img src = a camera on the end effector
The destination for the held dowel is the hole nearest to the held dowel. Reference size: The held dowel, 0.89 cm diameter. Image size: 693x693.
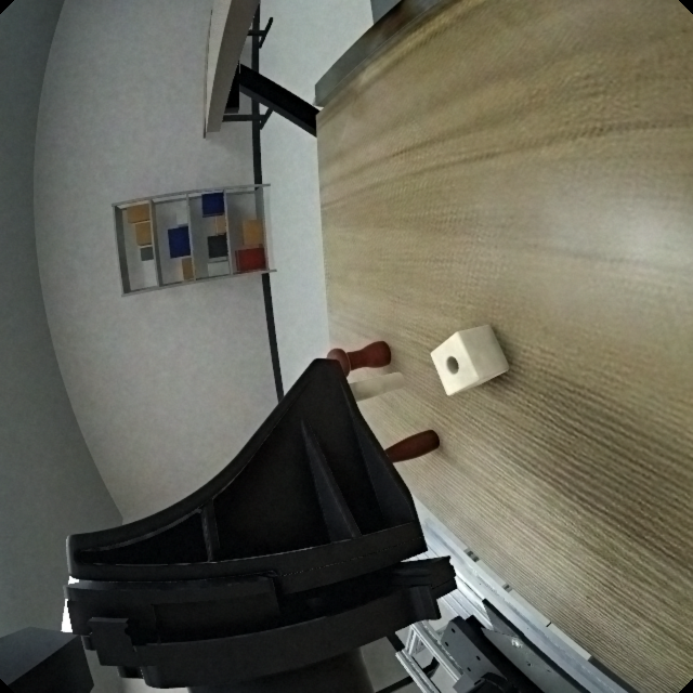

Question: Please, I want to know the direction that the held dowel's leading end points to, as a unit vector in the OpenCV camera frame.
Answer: [0.79, -0.12, 0.60]

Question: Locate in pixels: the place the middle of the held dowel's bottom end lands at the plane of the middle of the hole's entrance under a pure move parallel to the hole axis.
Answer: (451, 365)

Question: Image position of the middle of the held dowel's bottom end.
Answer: (398, 380)

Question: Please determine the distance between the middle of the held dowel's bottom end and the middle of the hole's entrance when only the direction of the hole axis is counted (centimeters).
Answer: 3.61

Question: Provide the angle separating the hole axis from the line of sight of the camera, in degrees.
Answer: 50

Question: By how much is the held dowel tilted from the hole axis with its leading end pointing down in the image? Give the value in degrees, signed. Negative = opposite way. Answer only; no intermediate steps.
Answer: 0

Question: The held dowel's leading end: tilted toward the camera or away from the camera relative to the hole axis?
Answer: Away

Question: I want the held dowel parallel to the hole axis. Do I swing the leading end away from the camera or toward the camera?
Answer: Toward

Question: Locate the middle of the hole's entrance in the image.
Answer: (451, 365)
